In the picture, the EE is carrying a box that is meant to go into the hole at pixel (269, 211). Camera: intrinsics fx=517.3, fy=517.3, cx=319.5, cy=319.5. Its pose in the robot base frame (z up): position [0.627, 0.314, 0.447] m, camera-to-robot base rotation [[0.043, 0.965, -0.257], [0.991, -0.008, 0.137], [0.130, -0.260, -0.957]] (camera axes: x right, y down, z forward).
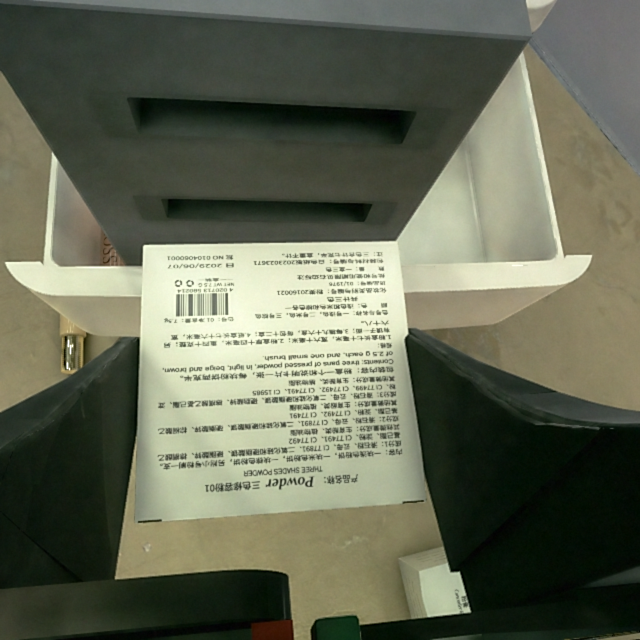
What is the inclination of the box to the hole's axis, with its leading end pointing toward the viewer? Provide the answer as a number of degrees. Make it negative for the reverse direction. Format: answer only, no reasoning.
-1
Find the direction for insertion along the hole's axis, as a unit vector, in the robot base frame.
[-1.00, 0.00, 0.00]
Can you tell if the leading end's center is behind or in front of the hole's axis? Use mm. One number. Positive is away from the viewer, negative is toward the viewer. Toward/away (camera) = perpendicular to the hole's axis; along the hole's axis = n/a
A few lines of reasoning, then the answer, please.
Leading end at (273, 251), hole at (269, 211)
Gap along the axis ≈ 28.8 mm
Pushed straight in, it lands at (272, 170)
Its miss has a component of 40.0 px toward the viewer
Scale that way ≈ 1.39 px/mm
Offset = 40.0 / 1.39 = 28.8 mm
So: -28.8
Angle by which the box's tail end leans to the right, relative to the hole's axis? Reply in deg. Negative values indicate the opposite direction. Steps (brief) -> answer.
Leading end at (273, 251)
50 mm back along its center line: (280, 411)
If it were straight, that would be at (277, 411)
The difference has a component of 2.9 px to the right
At about 3.45 px/mm, that's 2.9 / 3.45 = 0.8 mm
Its tail end leans asin(0.8 / 50) = 1° that way, so its leading end points to the left
So: +1
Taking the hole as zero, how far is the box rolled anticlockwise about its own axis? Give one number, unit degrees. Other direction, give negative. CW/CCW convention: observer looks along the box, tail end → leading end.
+2
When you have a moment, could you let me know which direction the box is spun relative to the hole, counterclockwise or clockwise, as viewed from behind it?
Counterclockwise
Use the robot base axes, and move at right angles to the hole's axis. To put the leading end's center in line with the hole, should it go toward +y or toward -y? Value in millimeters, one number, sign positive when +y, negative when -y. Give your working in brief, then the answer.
Move to the right ≈ -1.4 mm, along [0.00, 1.00, 0.05]
Move away from the viewer ≈ 28.8 mm, along [0.00, 0.05, -1.00]
y: -1.4 × 1.0 + 28.8 × 0.05 = 0.0 mm
So: 0.0
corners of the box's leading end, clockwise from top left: (142, 244), (399, 240), (388, 258), (153, 263)
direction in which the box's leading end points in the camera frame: [-0.06, -0.96, 0.27]
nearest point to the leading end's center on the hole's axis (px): (270, 282)
